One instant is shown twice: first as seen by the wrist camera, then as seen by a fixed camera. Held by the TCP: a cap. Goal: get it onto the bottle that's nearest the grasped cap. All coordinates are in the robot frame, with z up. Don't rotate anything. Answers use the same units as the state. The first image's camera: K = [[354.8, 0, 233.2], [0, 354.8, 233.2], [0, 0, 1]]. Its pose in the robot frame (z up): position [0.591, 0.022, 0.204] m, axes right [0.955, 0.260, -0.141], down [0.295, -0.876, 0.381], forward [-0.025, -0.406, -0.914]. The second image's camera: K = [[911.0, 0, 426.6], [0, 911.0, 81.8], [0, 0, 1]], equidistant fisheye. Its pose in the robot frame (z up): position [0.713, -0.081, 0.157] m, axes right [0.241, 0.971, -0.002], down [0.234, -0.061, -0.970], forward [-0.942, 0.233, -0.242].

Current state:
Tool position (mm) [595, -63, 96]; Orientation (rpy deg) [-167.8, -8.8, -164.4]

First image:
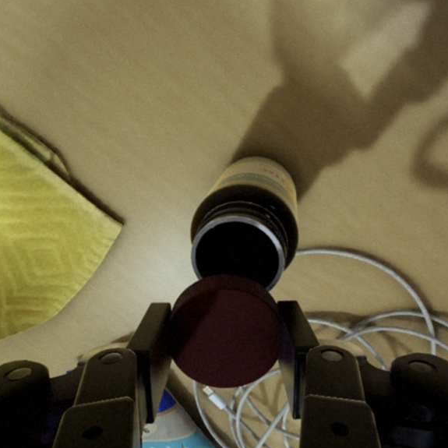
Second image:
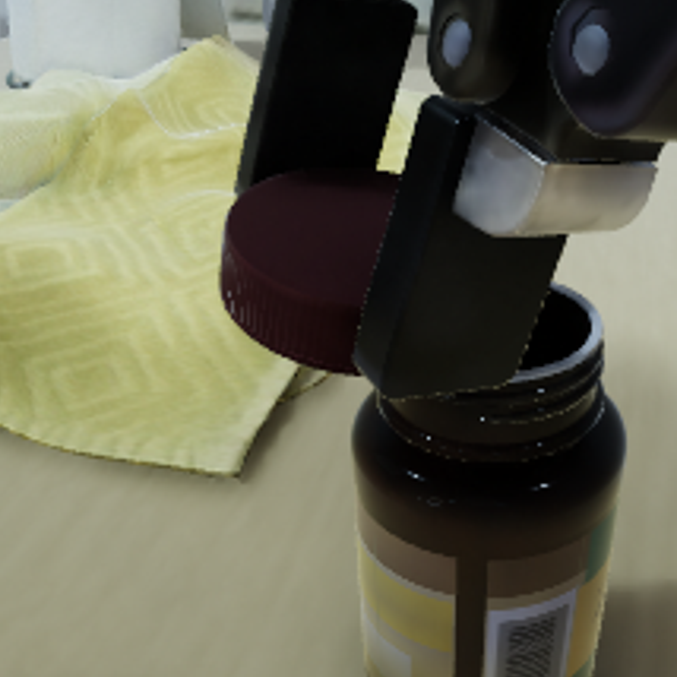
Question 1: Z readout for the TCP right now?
96
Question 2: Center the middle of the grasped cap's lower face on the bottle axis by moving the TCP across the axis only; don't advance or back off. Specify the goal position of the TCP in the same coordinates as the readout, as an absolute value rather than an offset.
[592, -41, 96]
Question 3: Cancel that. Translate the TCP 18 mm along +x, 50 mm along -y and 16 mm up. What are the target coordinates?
[613, -113, 112]
